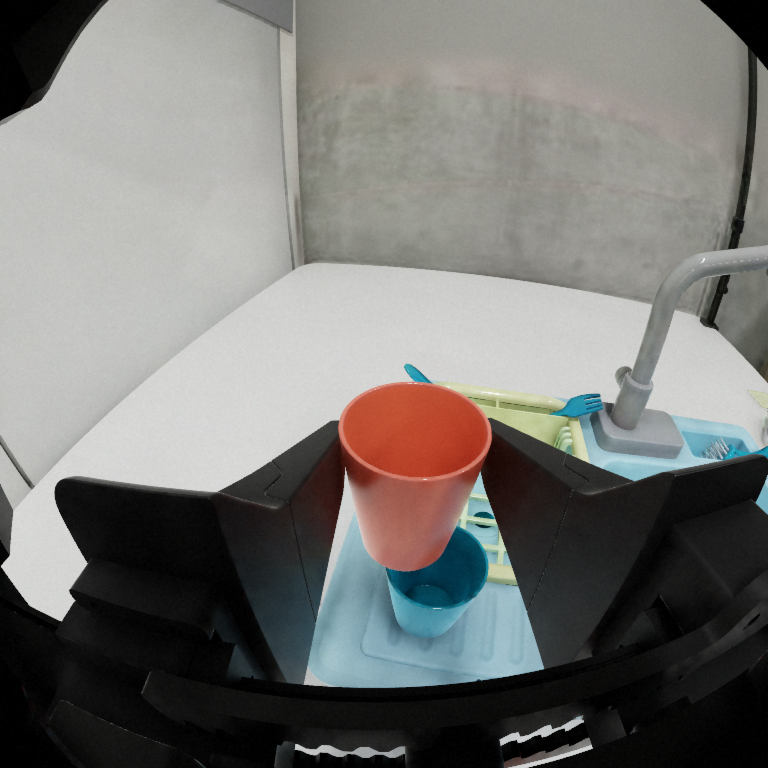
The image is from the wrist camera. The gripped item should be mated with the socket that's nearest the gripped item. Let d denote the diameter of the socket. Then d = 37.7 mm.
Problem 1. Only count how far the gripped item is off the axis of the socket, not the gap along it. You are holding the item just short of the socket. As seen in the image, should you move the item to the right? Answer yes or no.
Yes
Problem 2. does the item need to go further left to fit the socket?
no
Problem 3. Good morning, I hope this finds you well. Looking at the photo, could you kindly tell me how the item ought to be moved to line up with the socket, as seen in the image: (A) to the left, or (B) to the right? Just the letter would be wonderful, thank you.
B
